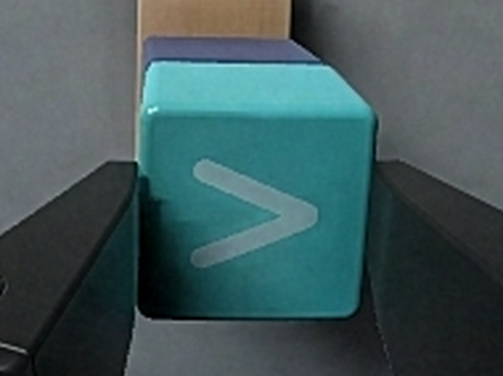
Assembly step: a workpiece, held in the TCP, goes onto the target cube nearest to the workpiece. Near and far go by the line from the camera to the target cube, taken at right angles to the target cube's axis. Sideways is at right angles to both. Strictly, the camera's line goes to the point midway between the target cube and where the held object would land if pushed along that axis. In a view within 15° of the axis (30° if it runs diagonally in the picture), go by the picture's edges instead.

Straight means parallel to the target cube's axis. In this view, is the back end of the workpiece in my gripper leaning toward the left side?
Yes
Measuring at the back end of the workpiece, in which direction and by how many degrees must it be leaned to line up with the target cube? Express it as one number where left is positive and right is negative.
-3°
